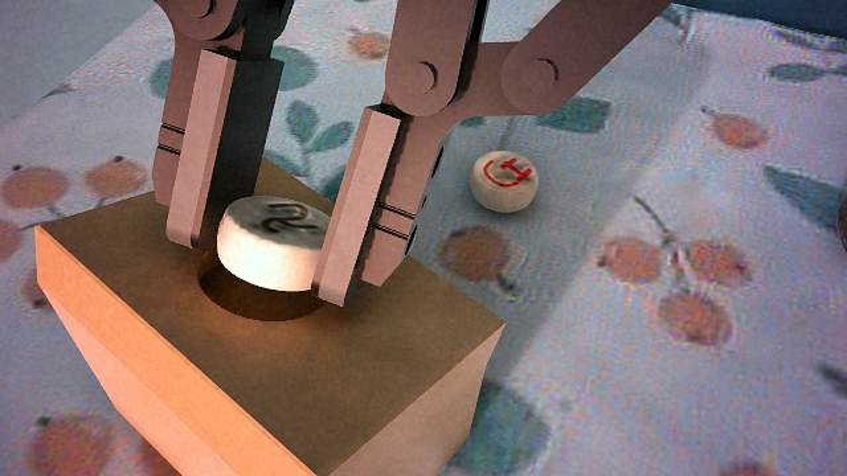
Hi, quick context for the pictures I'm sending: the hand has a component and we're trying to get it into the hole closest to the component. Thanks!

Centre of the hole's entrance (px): (265, 275)
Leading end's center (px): (275, 263)
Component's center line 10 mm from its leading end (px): (285, 219)
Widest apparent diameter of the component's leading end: 117 px
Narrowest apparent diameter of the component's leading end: 54 px
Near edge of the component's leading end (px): (270, 291)
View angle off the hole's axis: 51 degrees
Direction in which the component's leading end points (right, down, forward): [-0.29, 0.88, 0.38]
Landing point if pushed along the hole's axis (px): (273, 273)
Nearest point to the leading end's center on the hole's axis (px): (267, 265)

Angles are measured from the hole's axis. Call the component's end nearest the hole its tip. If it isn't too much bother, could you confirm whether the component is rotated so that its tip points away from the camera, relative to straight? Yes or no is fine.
No

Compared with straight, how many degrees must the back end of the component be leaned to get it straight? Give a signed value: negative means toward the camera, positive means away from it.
-10°

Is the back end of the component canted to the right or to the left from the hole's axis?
Right
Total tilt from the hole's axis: 10 degrees
